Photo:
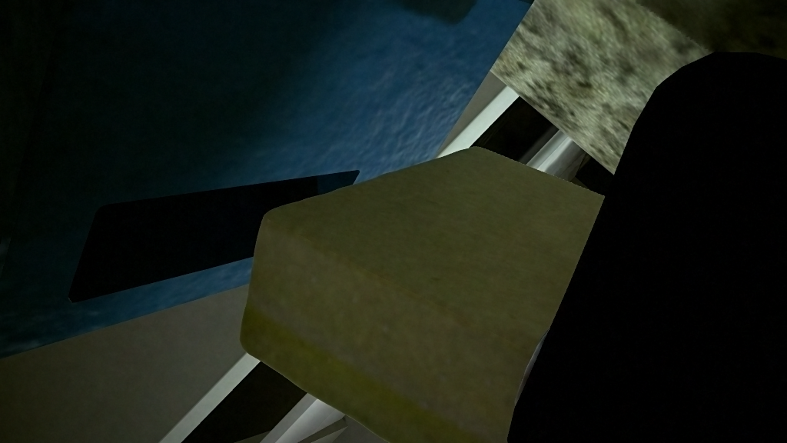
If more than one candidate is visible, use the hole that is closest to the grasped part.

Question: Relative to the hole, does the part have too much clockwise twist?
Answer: No.
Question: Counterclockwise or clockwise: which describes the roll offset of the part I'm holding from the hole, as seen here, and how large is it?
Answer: Counterclockwise, 1.7°.
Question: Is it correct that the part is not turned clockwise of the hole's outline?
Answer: Yes
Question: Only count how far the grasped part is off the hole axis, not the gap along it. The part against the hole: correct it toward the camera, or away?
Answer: away
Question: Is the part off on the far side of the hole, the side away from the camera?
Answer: No
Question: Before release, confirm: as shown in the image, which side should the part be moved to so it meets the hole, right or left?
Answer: Left
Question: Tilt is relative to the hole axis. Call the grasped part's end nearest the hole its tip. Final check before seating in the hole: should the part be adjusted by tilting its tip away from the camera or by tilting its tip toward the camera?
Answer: It should be adjusted by tilting its tip 5.9° toward the camera.
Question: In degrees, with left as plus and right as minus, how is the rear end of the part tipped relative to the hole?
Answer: -16.3°
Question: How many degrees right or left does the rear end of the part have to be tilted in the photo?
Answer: 16.3° left.
